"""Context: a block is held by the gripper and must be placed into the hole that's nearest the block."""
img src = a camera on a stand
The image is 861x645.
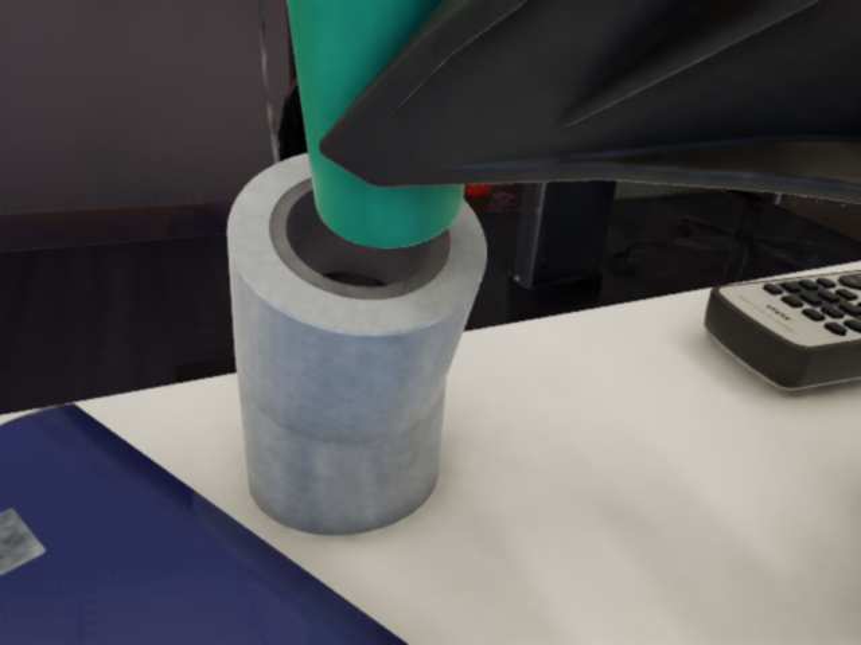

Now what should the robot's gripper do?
Tilt the block's tail end 9.7° to the right, pivoting on its leading end. Shift the block 4.5 mm to the left. Then push it straight in.
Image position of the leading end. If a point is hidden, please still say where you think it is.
(389, 198)
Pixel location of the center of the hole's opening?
(361, 230)
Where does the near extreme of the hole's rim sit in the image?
(352, 285)
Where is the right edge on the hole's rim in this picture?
(434, 243)
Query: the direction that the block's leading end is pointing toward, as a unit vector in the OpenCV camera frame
[-0.01, 0.63, 0.78]
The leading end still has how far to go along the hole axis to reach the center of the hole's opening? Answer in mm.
9.6 mm
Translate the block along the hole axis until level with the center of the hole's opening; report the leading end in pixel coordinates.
(383, 233)
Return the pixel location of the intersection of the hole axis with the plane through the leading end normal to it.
(366, 195)
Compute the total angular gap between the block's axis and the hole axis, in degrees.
9.7
